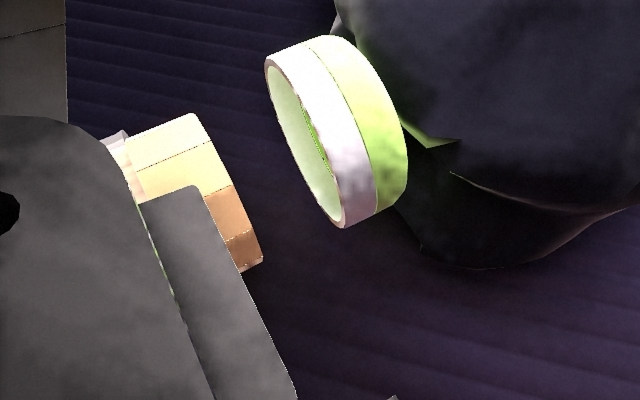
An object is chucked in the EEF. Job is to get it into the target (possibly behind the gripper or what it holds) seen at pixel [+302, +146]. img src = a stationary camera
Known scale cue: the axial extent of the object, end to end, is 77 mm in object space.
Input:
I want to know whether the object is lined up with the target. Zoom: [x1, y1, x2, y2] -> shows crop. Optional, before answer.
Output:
[110, 30, 450, 370]
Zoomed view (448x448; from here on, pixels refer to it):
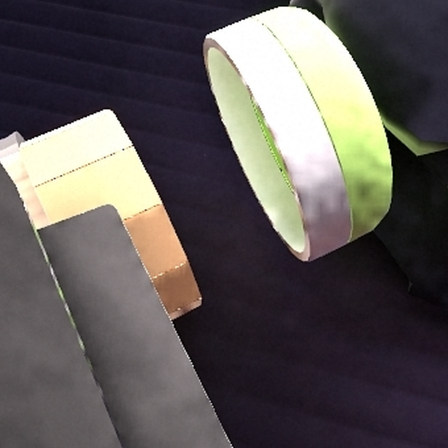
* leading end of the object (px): [154, 208]
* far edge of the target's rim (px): [240, 160]
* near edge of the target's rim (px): [274, 143]
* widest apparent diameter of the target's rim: 223 px
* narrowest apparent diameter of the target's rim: 38 px
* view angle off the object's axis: 86°
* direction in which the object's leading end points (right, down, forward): [0.87, -0.42, 0.24]
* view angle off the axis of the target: 80°
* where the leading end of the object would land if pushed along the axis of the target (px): [257, 162]
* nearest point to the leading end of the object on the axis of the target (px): [150, 200]
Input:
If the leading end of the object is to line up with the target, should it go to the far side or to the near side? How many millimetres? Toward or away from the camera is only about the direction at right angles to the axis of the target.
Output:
near side, 1.1 mm
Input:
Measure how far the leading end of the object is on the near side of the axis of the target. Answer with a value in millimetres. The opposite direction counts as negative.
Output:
-1.1
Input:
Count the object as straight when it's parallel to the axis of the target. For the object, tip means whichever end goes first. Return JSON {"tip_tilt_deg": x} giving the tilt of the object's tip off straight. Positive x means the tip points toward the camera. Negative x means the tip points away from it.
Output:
{"tip_tilt_deg": -5}
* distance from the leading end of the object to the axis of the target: 2.1 mm
